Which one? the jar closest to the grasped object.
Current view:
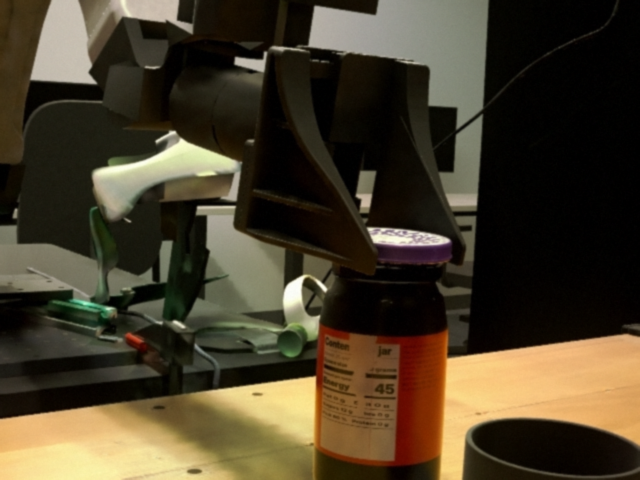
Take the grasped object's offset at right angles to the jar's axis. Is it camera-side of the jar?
Yes.
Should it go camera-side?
No.
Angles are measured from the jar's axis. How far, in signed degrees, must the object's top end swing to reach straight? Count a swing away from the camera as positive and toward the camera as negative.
+2°
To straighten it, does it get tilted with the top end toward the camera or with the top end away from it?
Top away
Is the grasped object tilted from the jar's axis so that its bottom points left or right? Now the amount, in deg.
Left, 1 degree
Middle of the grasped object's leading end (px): x=389, y=253
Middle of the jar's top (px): x=387, y=261
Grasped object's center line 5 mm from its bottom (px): x=389, y=243
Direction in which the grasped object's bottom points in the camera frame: [-0.06, 0.99, 0.14]
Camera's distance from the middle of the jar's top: 54.0 cm
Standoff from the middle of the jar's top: 6.0 mm
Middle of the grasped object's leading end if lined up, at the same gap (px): x=388, y=250
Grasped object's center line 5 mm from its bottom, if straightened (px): x=389, y=243
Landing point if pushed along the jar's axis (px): x=388, y=264
